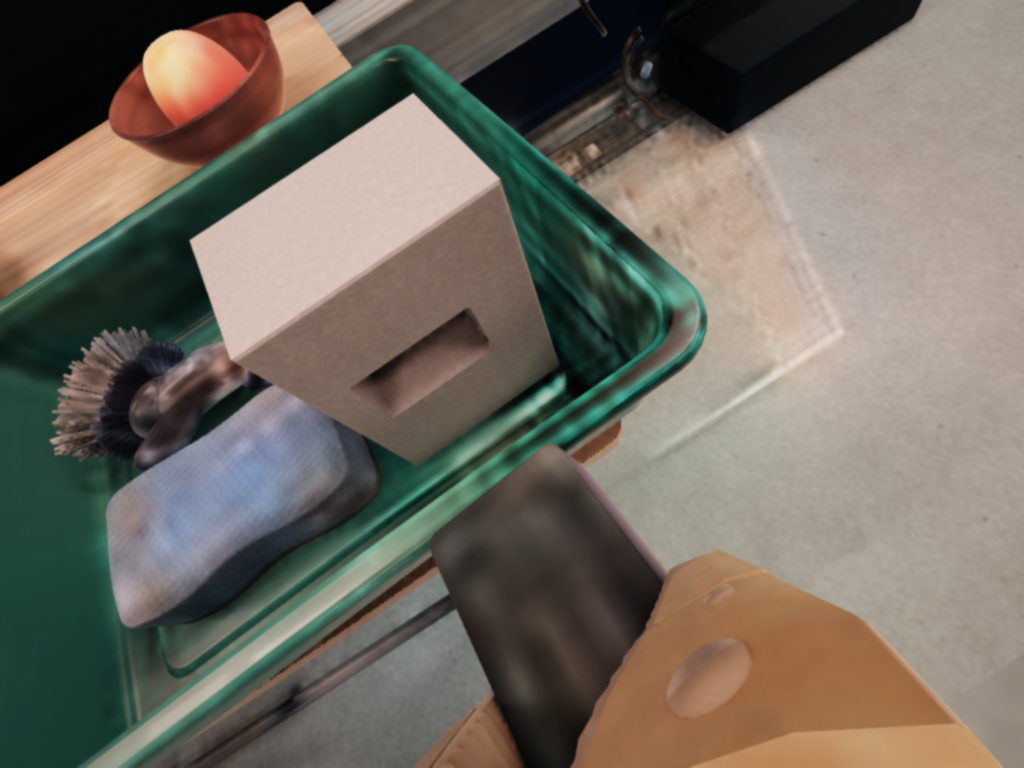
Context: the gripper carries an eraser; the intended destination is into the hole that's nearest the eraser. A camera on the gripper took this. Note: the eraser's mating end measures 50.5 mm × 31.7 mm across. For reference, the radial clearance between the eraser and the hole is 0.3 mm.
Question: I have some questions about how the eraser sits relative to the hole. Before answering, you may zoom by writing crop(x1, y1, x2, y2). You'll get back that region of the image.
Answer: crop(200, 200, 740, 740)
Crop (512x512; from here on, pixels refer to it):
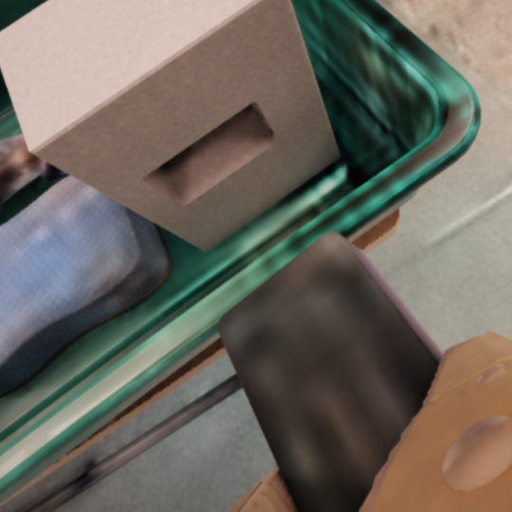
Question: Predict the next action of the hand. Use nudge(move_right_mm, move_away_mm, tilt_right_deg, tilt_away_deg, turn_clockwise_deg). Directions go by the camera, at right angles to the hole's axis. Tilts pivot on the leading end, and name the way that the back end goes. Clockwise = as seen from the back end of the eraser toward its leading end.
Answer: nudge(0.5, -2.5, 1, 7, 9)
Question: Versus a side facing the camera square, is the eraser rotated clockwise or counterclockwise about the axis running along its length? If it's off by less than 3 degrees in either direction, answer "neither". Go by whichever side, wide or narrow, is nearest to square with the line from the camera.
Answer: counterclockwise
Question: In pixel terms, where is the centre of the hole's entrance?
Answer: (216, 158)
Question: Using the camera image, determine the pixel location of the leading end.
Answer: (293, 283)
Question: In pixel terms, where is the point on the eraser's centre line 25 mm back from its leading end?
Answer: (331, 348)
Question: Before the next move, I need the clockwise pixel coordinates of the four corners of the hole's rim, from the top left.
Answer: (141, 178), (255, 100), (278, 141), (182, 207)
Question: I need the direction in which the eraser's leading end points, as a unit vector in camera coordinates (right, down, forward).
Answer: [-0.48, -0.67, 0.57]
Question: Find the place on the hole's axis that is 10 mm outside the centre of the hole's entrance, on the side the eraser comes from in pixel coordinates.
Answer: (227, 176)
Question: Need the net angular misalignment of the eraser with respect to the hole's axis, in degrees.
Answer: 7
